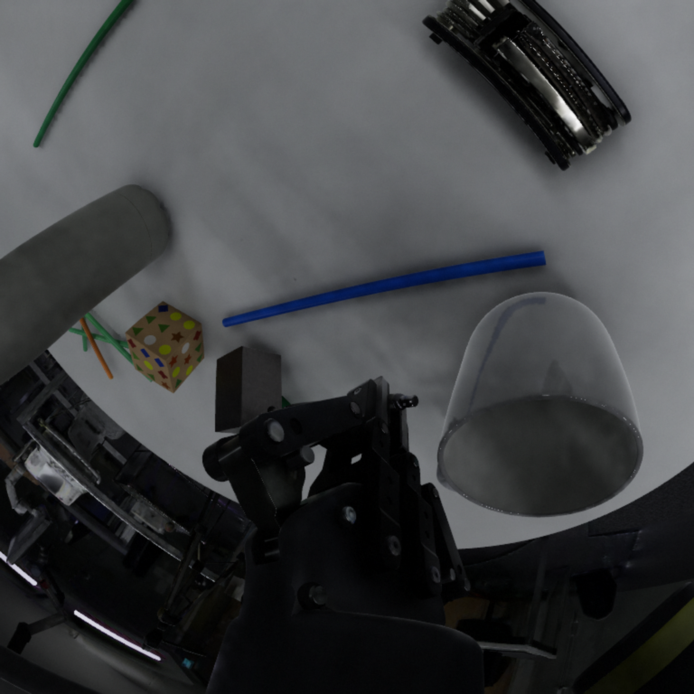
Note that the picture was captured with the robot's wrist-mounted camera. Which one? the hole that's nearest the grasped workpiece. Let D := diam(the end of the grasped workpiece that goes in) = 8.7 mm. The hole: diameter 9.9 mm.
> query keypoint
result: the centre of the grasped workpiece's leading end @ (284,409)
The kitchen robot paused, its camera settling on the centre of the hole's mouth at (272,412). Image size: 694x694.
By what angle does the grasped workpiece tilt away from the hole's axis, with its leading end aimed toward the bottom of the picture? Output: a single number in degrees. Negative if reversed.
-5

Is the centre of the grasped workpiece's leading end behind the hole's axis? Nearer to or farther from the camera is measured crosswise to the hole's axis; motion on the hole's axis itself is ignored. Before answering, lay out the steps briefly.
Leading end at (284,409), hole at (272,412)
Gap along the axis ≈ 12.9 mm
Pushed straight in, it lands at (274,411)
Its miss has a component of 2.0 px away from the viewer
Scale that way ≈ 1.0 px/mm
Offset = 2.0 / 1.0 = 2.0 mm
Answer: Yes

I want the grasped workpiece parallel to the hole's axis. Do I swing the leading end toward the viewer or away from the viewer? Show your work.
If it were straight, the grasped workpiece would be seen about 38° from end-on
It's seen about 26° from end-on
Its rear end leans 38 - 26 = 12° toward the viewer, so its leading end points away from the viewer
Answer: Toward

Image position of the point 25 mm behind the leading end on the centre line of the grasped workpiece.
(299,408)

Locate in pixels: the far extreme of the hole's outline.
(277,411)

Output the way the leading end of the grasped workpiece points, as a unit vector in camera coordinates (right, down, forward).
[-0.59, 0.17, 0.79]

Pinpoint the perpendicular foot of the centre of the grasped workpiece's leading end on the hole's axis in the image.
(282,409)
